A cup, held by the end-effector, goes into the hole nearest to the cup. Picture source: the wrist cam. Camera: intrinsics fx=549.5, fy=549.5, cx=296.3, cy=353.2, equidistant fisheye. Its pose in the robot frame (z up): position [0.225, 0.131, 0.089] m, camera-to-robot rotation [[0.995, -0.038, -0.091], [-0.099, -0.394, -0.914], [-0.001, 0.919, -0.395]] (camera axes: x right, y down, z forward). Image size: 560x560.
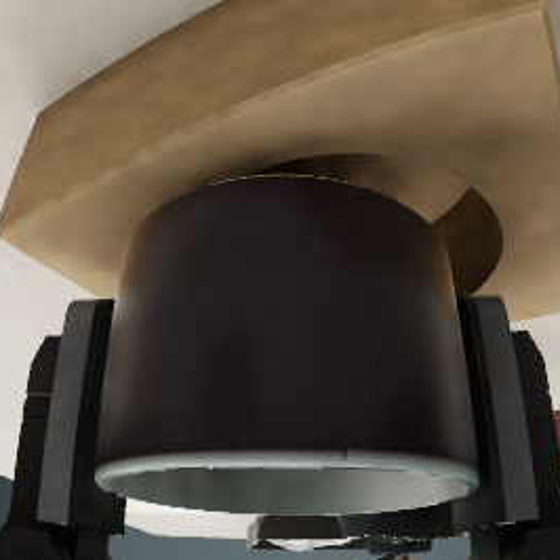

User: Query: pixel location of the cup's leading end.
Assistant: [285, 269]
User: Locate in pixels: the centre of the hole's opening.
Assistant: [345, 264]
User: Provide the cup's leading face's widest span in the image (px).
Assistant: 309
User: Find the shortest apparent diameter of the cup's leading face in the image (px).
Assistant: 164
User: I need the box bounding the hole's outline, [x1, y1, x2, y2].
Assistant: [186, 154, 502, 332]
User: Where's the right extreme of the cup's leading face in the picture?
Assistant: [439, 268]
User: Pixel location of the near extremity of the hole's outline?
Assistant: [352, 153]
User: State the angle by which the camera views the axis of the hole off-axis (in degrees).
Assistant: 58
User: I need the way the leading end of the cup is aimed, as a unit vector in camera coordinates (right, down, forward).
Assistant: [0.00, -0.93, 0.37]
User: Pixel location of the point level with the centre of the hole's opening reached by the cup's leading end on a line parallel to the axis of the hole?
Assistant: [286, 255]
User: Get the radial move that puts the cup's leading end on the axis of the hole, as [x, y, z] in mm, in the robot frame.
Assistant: [10.7, -3.9, 0.0]
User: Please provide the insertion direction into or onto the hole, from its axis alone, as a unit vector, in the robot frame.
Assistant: [0.00, 0.00, -1.00]
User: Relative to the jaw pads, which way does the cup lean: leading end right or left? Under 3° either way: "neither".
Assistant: neither
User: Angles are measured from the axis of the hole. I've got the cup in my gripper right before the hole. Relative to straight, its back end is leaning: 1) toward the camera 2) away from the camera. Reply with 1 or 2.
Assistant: 2
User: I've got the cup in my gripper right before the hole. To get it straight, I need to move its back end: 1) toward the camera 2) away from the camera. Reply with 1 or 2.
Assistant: 1
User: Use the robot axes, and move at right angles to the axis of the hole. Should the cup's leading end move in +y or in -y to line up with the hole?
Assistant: -y
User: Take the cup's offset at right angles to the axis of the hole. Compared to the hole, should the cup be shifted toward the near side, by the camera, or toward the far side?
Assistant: Toward the far side, 3.2 mm.
